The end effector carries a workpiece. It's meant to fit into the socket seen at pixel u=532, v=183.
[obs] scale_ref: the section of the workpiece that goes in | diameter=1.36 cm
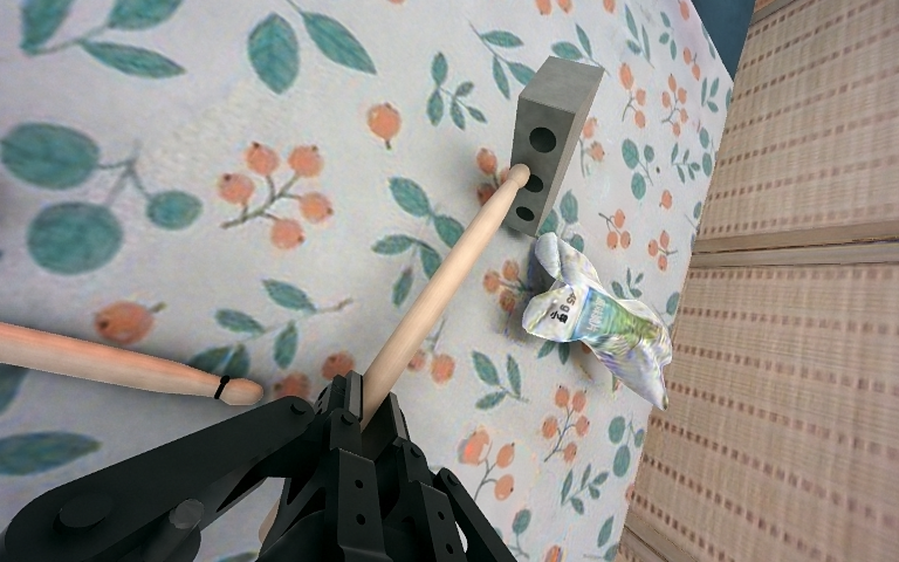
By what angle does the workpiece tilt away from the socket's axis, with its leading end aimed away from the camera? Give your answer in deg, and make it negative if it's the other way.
-2

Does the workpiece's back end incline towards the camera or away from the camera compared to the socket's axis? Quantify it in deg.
Away, 2°

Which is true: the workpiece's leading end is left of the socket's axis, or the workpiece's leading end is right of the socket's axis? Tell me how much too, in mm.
Left, 10.4 mm

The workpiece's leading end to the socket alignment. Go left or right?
Right

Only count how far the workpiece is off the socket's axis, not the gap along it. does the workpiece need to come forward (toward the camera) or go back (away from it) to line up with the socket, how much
back, 8.8 mm

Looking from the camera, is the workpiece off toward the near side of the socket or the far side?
Near side

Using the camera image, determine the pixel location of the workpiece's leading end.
(524, 167)

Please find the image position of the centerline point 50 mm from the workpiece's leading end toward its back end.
(484, 225)

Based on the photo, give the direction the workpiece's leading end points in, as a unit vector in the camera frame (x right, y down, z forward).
[0.55, -0.81, 0.23]

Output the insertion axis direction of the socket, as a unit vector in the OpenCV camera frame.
[0.54, -0.80, 0.26]

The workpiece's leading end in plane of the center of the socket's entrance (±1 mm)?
Yes

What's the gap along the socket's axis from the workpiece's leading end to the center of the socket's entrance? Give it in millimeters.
0.3 mm

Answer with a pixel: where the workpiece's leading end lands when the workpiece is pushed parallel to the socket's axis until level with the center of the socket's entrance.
(524, 166)

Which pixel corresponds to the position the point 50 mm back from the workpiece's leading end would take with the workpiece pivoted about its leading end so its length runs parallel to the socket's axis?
(485, 224)

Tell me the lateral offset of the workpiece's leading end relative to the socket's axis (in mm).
13.6 mm
